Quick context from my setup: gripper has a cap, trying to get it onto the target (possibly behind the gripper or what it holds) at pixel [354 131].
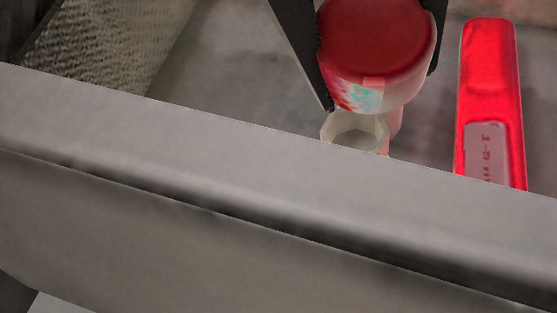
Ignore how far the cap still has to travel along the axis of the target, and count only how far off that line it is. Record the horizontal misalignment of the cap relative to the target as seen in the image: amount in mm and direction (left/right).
3.6 mm right
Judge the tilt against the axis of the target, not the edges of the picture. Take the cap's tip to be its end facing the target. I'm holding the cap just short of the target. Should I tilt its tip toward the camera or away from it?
Toward the camera.
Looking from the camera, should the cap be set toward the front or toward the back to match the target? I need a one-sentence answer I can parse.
It should be set toward the back.
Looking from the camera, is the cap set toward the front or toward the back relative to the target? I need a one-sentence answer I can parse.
It is set toward the front.
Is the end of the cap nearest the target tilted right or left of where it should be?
left
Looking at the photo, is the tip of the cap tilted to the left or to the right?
To the left.
